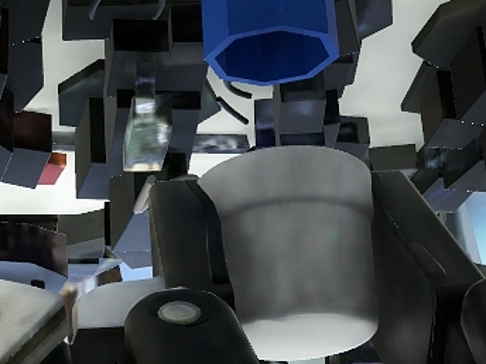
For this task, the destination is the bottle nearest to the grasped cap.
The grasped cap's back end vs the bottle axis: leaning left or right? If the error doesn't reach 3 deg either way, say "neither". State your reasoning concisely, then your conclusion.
Leading end at [280, 185]
20 mm back along its center line: [296, 317]
If it were straight, that would be at [291, 321]
The difference has a component of 5.3 px right
At about 7.41 px/mm, that's 5.3 / 7.41 = 0.7 mm
Its back end leans asin(0.7 / 20) = 2° that way, so its leading end points left
Answer: neither
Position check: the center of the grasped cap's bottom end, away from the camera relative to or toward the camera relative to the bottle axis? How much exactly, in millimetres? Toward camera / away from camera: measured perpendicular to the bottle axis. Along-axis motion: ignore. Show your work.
Leading end at [280, 185], bottle at [272, 57]
Gap along the axis ≈ 20.6 mm
Pushed straight on, it lands at [270, 57]
Its miss has a component of 0.2 px toward the camera
Scale that way ≈ 2.96 px/mm
Offset = 0.2 / 2.96 = 0.1 mm
Answer: toward, 0.1 mm
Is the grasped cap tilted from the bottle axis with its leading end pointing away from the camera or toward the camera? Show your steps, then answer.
If it were straight, the grasped cap would be seen about 70° from end-on
It's seen about 65° from end-on
Its back end leans 70 - 65 = 5° toward the camera, so its leading end points away from the camera
Answer: away
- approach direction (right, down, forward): [-0.02, -0.93, 0.37]
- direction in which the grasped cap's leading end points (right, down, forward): [-0.04, -0.89, 0.46]
